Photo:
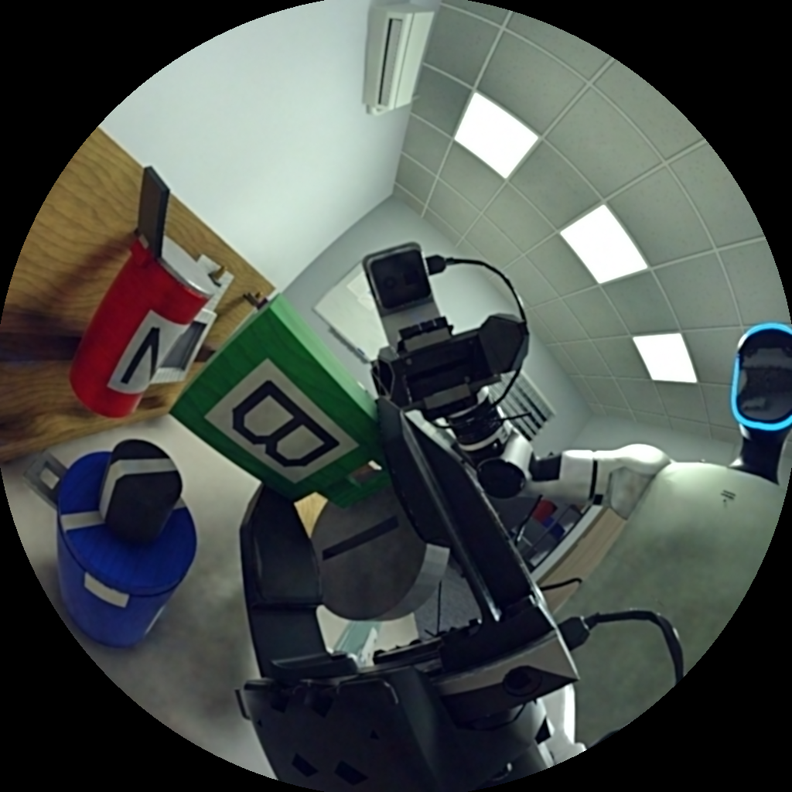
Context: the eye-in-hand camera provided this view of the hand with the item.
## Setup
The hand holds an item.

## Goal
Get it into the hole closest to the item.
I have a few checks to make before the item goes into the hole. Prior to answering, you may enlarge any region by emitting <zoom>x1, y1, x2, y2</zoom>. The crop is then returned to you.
<zoom>0, 220, 450, 670</zoom>
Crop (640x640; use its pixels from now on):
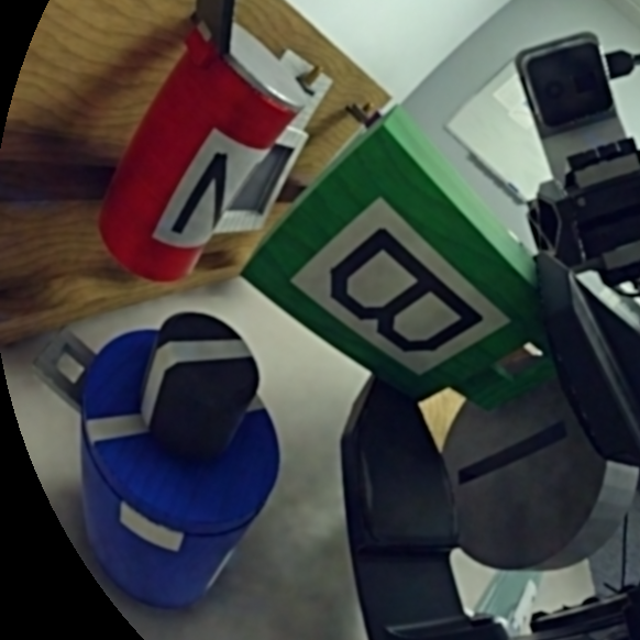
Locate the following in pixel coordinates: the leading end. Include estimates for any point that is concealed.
[544, 379]
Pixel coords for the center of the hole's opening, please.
[506, 456]
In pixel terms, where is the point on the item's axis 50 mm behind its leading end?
[430, 286]
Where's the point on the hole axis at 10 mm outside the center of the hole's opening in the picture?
[483, 448]
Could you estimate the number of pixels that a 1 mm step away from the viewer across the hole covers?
2.1
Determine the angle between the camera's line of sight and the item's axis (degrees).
43°
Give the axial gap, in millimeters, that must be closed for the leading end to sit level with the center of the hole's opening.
5.6 mm
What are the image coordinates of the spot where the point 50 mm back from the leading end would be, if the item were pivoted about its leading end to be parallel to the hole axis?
[413, 298]
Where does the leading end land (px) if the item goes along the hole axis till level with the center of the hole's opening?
[556, 385]
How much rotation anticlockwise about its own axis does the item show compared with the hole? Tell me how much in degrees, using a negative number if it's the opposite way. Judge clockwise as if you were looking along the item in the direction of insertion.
2
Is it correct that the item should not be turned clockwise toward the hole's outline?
No
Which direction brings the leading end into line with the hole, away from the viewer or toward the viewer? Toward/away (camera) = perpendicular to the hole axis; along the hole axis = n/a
away
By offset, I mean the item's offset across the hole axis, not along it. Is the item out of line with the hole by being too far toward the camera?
Yes
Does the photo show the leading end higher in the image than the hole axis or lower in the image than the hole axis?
higher
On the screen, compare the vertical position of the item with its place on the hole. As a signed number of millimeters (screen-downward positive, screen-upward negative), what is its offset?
-28.1 mm
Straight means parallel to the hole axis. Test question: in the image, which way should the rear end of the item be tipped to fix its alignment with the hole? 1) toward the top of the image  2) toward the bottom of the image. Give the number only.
2
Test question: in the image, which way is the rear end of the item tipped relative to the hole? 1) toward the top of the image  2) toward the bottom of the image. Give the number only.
1
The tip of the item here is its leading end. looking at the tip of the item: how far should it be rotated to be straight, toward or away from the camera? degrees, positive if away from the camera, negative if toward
-5°
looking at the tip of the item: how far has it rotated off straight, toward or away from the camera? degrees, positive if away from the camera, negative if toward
+5°
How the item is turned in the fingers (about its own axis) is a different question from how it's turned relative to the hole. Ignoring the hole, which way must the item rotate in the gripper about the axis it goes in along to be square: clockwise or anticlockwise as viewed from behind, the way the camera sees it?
anticlockwise
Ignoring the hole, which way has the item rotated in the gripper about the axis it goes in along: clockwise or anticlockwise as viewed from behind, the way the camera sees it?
clockwise
